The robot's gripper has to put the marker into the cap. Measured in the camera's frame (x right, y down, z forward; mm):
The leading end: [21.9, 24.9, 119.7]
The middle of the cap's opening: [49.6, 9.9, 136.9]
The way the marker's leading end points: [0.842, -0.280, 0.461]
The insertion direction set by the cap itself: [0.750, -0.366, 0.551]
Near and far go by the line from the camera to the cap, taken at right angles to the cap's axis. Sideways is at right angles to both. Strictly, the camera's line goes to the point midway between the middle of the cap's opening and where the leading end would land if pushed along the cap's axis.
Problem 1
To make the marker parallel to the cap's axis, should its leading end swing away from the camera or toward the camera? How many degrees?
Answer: away, 3 degrees

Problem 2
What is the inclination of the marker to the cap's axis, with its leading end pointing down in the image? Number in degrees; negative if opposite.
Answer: 8

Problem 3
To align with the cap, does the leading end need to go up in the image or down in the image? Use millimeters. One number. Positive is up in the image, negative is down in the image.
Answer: 0.3

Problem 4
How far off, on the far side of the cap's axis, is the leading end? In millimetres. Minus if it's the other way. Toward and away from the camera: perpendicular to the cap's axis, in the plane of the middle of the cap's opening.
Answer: 3.3
